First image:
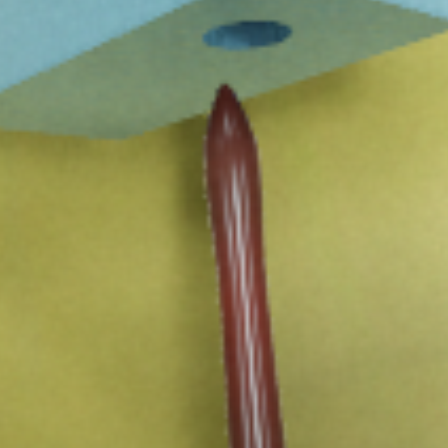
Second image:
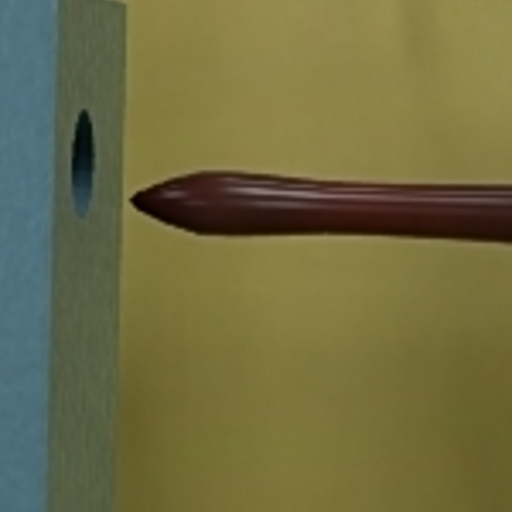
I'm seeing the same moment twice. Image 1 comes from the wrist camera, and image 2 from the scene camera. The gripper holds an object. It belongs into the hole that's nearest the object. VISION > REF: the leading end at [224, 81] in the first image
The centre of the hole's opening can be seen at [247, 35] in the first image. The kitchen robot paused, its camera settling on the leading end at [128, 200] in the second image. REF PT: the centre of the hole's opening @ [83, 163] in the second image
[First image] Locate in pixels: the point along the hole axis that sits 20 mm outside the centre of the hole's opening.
[266, 245]

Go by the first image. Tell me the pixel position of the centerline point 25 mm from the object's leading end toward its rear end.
[250, 363]

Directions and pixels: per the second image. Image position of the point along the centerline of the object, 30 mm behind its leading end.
[475, 213]

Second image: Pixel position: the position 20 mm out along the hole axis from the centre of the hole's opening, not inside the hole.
[310, 170]

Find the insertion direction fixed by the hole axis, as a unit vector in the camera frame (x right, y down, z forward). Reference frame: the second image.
[-0.99, -0.03, 0.17]

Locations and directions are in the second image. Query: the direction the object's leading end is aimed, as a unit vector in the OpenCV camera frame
[-0.99, -0.03, 0.13]

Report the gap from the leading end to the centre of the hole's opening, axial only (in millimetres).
4.3 mm

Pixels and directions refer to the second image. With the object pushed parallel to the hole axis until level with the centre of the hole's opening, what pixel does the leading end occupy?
[79, 198]

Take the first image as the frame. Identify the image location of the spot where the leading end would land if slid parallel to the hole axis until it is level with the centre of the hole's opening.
[221, 41]

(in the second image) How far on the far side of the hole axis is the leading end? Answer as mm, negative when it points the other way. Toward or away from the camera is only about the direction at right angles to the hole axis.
-0.9

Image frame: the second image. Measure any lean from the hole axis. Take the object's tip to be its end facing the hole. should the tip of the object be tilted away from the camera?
yes

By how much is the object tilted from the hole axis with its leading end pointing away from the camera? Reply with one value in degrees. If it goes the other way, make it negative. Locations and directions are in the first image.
-2
